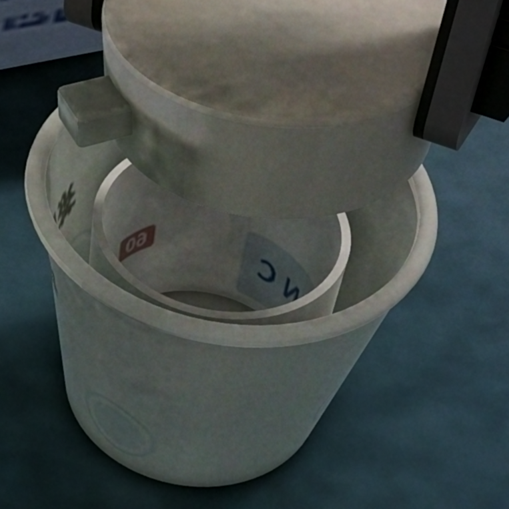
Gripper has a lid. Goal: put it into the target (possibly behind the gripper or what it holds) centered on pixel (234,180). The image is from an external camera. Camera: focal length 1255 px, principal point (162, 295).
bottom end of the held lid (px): (268, 111)
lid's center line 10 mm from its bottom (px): (274, 60)
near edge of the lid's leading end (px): (248, 218)
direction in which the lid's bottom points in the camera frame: [-0.03, 0.70, 0.71]
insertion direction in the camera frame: [-0.10, 0.67, 0.73]
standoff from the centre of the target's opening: 19.7 mm
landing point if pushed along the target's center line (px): (250, 199)
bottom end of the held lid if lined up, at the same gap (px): (250, 92)
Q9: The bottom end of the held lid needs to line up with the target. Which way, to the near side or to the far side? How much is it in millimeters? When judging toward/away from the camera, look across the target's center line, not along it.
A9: 4.3 mm to the far side
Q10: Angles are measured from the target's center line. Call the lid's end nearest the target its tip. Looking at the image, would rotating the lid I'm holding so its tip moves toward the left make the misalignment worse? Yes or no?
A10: No
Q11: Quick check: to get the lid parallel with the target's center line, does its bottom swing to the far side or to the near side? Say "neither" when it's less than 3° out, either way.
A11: neither
